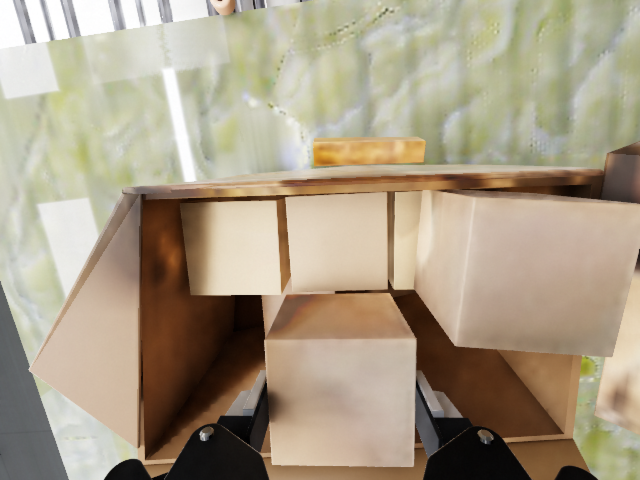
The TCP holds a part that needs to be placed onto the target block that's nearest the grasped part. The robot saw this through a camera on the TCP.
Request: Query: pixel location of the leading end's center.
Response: (338, 339)
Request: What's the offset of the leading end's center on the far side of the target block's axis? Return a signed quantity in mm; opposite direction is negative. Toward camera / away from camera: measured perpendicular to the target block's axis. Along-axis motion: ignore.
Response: -7
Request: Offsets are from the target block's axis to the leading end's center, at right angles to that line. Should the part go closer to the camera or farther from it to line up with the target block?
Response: Farther
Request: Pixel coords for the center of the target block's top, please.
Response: (298, 306)
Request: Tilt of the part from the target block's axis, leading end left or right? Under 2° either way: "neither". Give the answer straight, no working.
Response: neither
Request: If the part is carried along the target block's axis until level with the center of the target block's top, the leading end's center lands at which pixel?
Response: (338, 304)
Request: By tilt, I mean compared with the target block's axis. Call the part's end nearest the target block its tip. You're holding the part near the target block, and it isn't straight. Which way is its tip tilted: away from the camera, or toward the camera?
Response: away
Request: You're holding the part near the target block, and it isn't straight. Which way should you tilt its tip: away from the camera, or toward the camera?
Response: toward
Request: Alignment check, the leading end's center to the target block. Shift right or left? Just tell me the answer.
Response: left
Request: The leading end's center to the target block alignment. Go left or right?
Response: left
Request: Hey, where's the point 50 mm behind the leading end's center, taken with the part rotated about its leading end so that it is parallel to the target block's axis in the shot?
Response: (338, 401)
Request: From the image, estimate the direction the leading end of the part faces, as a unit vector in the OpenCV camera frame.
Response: [0.04, -0.15, 0.99]
